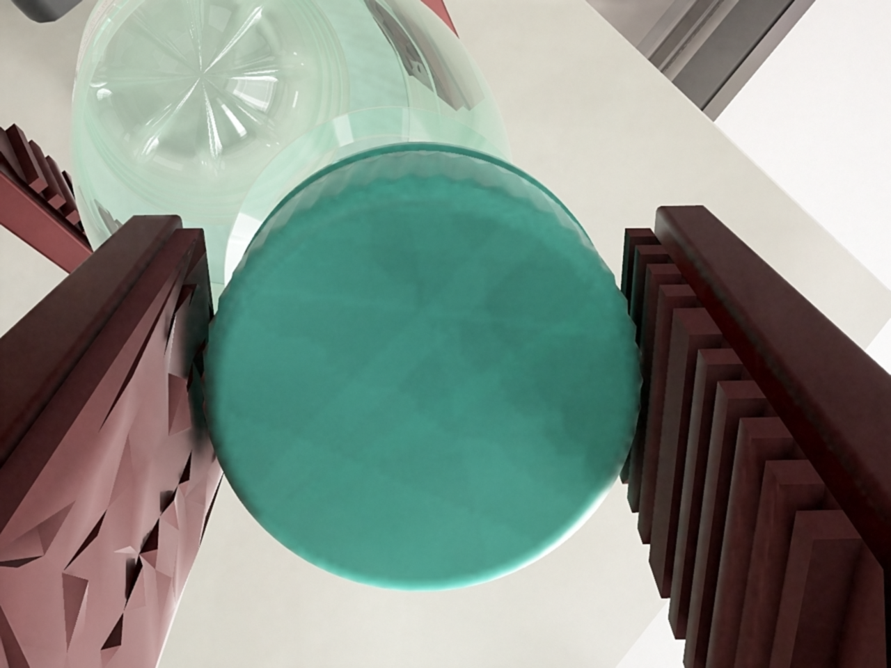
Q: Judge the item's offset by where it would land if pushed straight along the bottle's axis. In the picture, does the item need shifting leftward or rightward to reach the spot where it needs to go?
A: It needs shifting rightward.
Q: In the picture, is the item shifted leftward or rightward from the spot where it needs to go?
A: It's shifted leftward.
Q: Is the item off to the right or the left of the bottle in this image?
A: The left
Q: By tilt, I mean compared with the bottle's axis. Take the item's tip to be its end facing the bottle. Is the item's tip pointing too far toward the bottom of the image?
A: Yes
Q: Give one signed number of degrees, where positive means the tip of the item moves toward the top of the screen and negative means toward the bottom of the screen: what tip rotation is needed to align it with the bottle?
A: 4.1
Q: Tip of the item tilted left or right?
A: Right
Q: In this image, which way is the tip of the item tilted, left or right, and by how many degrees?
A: Right, 16.7 degrees
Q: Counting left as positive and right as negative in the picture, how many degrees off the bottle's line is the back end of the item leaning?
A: 16.7°
